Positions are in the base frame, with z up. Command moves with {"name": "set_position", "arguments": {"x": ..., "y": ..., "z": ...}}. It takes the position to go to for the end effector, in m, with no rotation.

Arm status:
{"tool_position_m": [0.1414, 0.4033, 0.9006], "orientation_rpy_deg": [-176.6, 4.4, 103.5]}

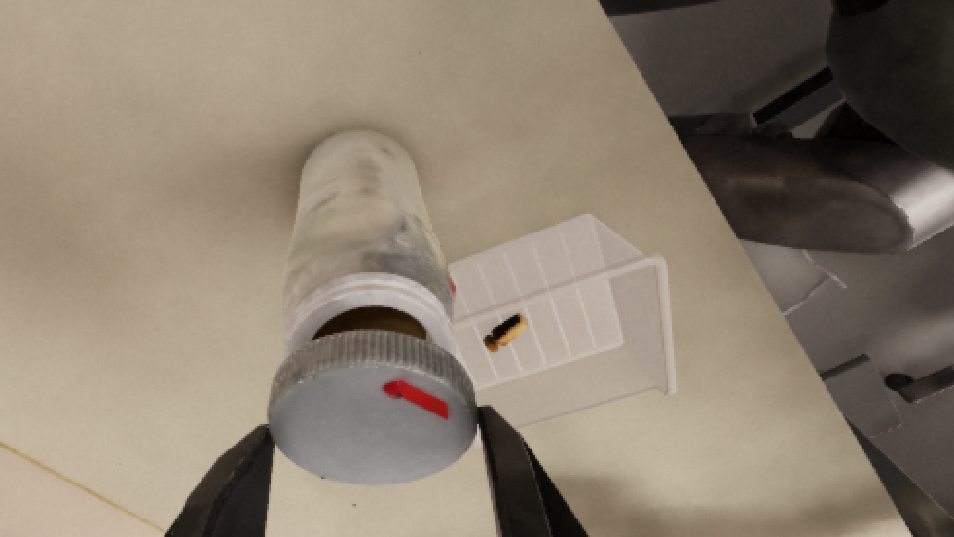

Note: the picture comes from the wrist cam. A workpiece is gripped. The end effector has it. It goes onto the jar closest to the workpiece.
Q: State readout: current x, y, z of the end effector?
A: [0.1414, 0.4033, 0.9006]

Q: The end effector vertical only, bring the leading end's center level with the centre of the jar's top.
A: {"name": "set_position", "arguments": {"x": 0.1414, "y": 0.4033, "z": 0.8922}}

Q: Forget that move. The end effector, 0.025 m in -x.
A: {"name": "set_position", "arguments": {"x": 0.1164, "y": 0.4033, "z": 0.9006}}

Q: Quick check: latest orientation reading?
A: [-176.6, 4.4, 103.5]
